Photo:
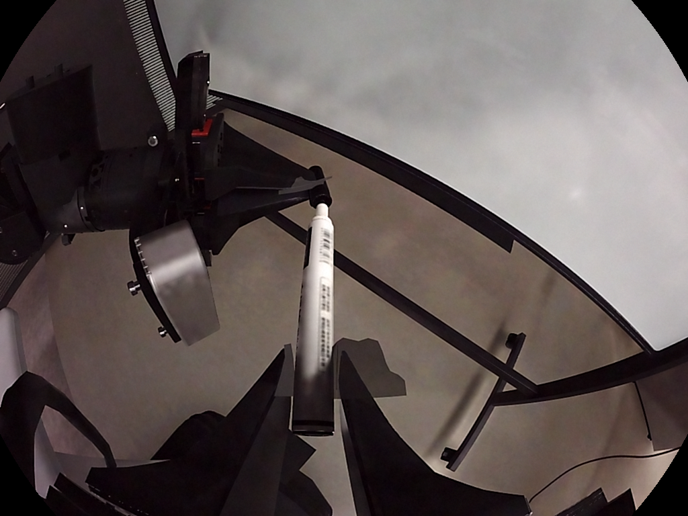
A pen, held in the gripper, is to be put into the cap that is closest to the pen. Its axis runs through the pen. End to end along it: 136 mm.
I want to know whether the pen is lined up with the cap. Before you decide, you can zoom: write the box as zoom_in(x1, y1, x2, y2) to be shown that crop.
zoom_in(270, 150, 370, 250)
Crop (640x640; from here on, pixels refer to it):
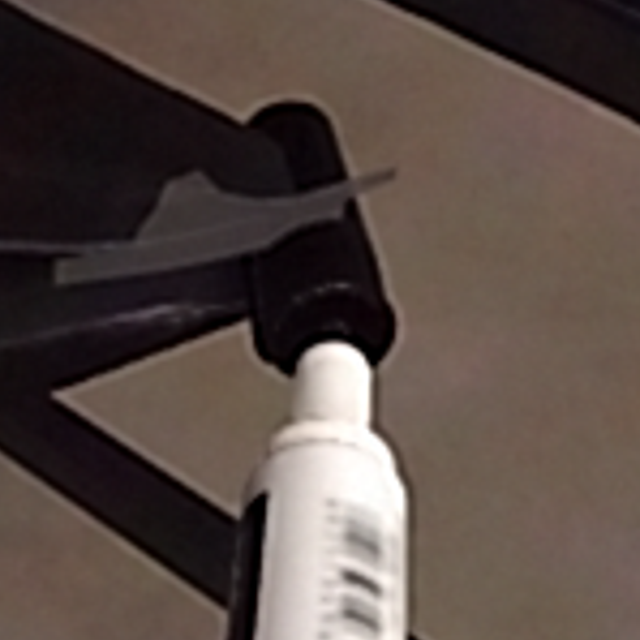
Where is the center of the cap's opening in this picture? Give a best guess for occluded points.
[331, 337]
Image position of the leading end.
[335, 325]
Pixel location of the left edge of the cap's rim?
[276, 349]
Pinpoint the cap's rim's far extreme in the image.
[340, 375]
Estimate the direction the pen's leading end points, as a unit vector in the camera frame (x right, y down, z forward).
[-0.02, -0.75, 0.66]
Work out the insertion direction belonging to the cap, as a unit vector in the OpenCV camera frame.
[-0.21, -0.80, 0.56]
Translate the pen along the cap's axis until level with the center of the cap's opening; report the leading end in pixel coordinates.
[330, 306]
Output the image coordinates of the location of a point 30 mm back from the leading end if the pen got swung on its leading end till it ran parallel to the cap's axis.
[386, 543]
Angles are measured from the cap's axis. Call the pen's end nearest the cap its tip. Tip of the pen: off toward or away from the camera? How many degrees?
Away, 7.5°
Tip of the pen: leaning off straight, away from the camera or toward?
Away
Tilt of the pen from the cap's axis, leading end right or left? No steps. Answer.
right
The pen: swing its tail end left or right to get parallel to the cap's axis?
right
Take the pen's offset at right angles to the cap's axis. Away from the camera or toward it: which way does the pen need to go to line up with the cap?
away
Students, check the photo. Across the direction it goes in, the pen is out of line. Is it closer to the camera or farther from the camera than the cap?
Closer
